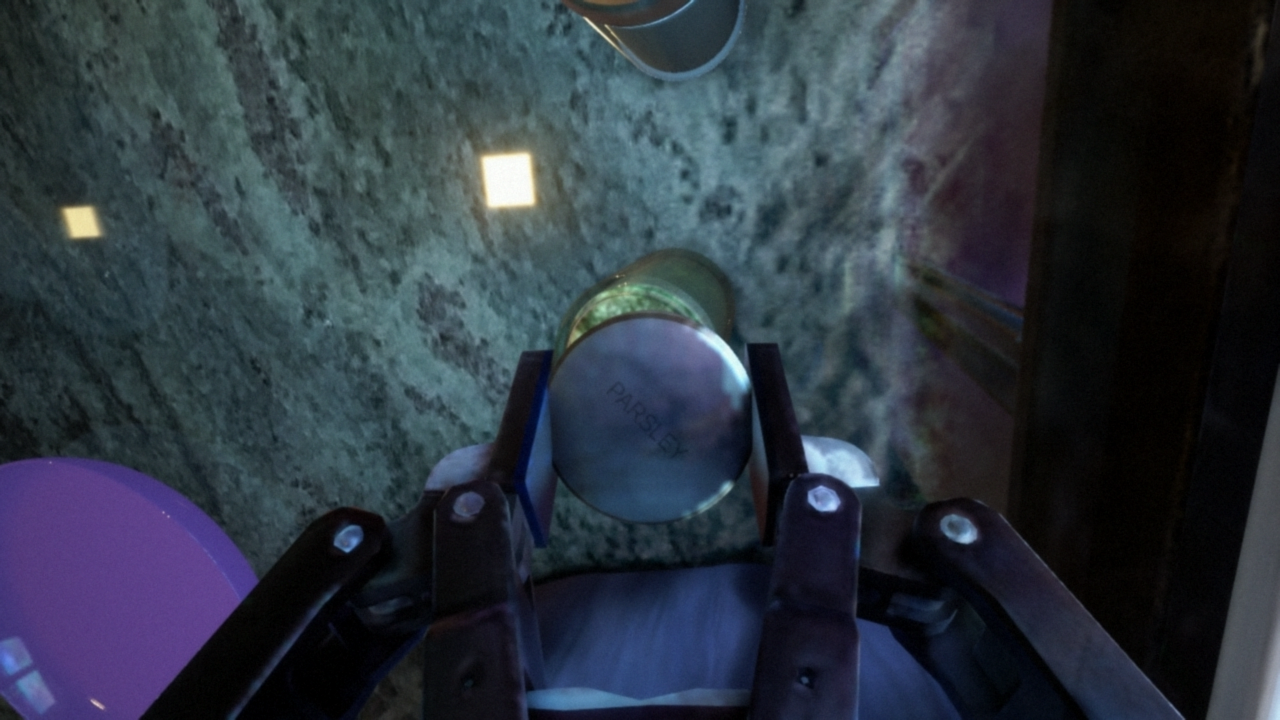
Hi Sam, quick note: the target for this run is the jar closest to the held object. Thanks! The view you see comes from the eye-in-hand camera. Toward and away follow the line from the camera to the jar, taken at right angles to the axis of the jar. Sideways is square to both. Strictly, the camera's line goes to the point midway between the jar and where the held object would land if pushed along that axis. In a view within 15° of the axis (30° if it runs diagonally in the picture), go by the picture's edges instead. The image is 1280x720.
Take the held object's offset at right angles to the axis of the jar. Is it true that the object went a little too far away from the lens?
Yes
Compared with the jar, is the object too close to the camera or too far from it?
Too far
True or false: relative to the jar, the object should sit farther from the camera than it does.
False
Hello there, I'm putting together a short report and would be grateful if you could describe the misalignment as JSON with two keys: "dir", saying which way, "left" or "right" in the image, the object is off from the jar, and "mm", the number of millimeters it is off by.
{"dir": "right", "mm": 8.9}
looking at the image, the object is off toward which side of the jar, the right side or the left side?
the right side
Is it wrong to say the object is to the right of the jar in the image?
No
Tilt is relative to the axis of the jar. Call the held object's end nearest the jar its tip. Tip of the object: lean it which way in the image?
Right
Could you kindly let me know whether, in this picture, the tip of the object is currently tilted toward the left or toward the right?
The tip is tilted toward the left.
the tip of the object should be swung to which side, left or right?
right
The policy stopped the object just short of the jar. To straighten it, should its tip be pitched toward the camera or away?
Its tip should be pitched toward the camera.
